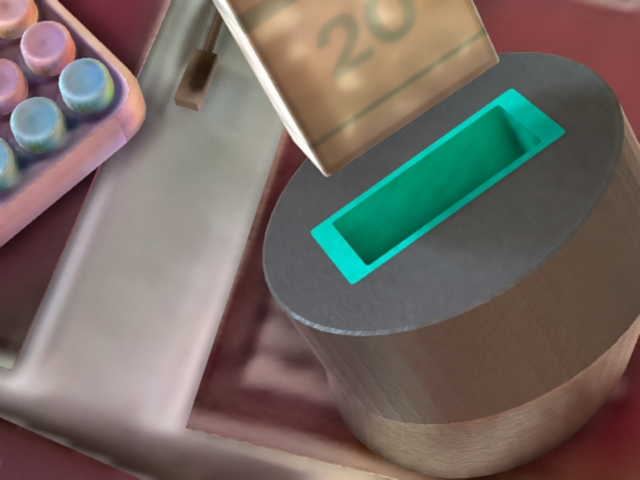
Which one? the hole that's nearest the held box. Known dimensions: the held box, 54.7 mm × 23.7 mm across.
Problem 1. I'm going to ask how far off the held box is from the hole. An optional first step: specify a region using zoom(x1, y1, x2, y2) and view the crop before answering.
zoom(200, 0, 580, 380)
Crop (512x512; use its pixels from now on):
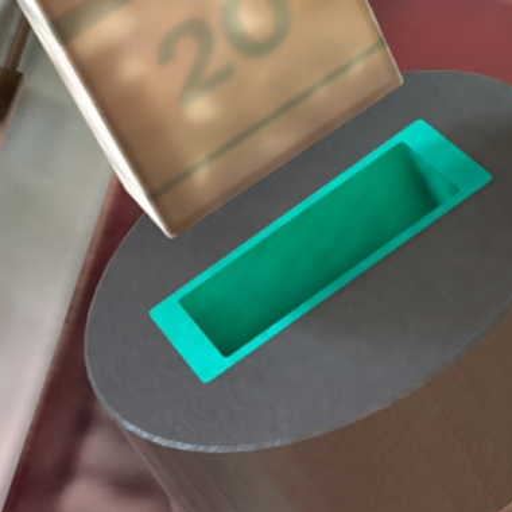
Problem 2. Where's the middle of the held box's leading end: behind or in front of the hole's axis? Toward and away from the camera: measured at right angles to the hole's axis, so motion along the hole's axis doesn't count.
Behind
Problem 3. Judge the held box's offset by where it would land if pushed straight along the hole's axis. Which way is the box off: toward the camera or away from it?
Away from the camera, 7.0 mm.
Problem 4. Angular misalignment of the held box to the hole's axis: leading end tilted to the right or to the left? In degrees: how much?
3° left
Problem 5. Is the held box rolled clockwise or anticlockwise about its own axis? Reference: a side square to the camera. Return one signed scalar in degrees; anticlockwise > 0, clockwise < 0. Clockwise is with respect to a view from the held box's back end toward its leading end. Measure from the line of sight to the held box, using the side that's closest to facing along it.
+11
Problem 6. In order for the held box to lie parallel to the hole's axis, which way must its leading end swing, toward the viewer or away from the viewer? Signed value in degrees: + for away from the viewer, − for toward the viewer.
-2
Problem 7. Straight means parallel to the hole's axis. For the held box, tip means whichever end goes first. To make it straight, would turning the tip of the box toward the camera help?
Yes
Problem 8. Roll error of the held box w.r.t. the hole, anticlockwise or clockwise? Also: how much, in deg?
1° anticlockwise
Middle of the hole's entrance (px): x=316, y=246
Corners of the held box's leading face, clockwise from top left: x=124, y=188, x=349, y=38, x=405, y=82, x=171, y=240
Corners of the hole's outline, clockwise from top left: x=176, y=300, x=401, y=140, x=461, y=190, x=225, y=359
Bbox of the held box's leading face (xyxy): [124, 38, 405, 240]
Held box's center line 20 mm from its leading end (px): x=222, y=59
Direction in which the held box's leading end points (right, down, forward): [0.41, 0.68, 0.60]
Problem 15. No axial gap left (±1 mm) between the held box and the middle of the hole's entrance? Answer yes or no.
No
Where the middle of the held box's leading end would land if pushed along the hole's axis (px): x=314, y=224
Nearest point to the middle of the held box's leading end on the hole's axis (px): x=263, y=158
